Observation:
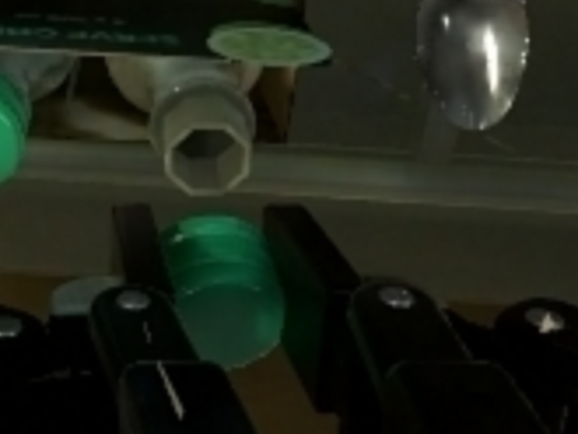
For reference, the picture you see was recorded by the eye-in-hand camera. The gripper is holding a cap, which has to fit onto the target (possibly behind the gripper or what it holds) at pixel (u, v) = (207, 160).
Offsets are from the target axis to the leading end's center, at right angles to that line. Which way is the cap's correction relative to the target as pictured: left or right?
Right
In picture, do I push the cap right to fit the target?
Yes
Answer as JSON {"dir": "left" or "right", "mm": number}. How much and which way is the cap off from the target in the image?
{"dir": "left", "mm": 4}
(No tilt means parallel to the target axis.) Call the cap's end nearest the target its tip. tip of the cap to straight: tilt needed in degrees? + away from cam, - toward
+9°
